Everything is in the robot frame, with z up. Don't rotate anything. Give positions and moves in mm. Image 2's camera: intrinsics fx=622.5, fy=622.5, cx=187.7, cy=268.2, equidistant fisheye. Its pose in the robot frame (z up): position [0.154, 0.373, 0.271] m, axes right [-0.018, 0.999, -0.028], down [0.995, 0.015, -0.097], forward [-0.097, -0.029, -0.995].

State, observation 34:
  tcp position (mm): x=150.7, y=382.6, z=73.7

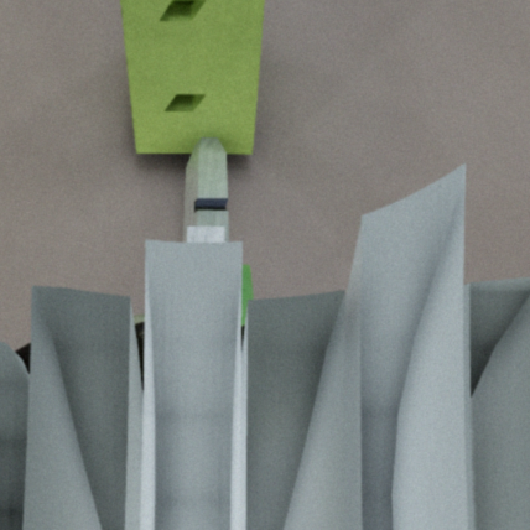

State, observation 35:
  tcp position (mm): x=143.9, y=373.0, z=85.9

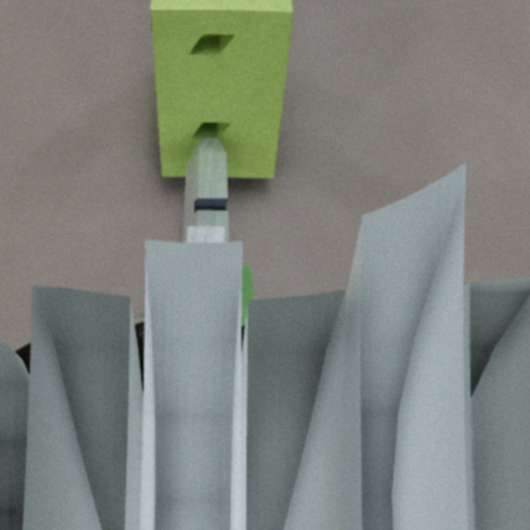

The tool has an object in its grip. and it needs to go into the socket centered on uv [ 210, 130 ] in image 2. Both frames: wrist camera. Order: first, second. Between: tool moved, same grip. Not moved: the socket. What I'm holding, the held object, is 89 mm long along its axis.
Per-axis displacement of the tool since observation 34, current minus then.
x=-6.8, y=-9.6, z=12.2
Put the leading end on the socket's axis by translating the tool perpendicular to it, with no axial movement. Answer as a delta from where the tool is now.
x=-2.4, y=1.6, z=4.3
